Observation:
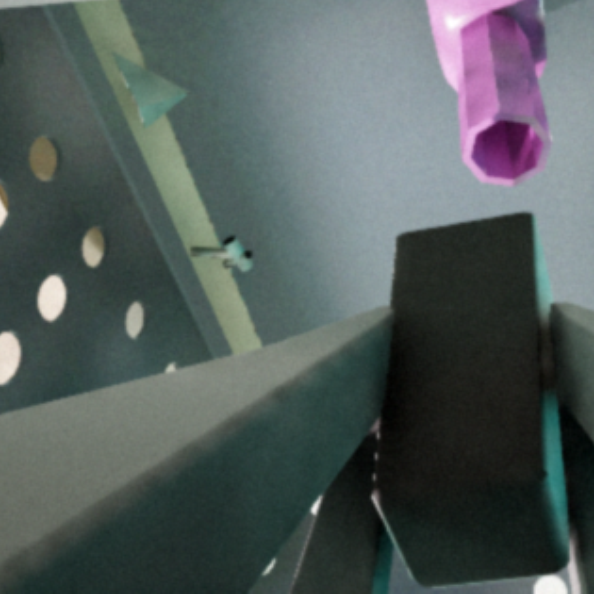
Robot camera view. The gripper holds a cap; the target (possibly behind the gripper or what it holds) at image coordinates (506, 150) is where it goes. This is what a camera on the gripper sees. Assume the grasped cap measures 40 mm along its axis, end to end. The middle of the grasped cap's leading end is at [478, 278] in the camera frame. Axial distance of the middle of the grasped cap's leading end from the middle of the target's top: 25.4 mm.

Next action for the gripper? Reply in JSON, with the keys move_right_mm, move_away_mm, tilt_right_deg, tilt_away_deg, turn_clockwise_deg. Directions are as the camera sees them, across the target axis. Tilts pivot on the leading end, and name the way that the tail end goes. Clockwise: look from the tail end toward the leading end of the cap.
{"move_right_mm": 6.5, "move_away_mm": -3.6, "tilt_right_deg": 3, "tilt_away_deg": 6, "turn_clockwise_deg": 0}
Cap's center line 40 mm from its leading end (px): [475, 541]
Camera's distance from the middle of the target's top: 11.9 cm
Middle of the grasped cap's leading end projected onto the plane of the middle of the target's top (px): [470, 172]
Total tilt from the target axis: 7 degrees
